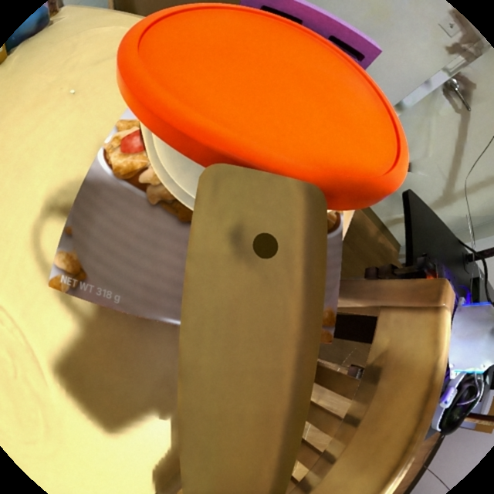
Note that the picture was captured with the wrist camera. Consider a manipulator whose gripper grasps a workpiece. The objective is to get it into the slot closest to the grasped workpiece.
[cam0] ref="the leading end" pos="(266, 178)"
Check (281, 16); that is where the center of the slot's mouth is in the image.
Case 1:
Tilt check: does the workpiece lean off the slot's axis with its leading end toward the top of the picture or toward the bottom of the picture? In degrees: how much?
up, 2°
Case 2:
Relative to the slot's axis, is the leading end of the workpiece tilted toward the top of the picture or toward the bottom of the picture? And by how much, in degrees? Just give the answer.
up, 2°
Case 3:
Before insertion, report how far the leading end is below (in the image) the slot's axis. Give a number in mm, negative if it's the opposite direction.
0
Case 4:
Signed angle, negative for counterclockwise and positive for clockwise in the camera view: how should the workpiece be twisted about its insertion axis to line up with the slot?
4°
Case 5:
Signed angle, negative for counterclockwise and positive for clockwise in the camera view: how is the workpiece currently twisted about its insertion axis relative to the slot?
-4°
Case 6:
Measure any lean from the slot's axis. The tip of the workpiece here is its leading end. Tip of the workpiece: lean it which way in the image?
Right
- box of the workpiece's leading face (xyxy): [205, 160, 325, 196]
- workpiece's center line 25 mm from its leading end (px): (259, 284)
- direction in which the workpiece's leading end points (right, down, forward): [0.09, -0.97, 0.25]
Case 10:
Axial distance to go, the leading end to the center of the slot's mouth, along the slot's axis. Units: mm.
Unclear when looking along the axis: probably 156 to 178 mm. A side view would settle it.
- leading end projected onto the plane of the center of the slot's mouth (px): (298, 19)
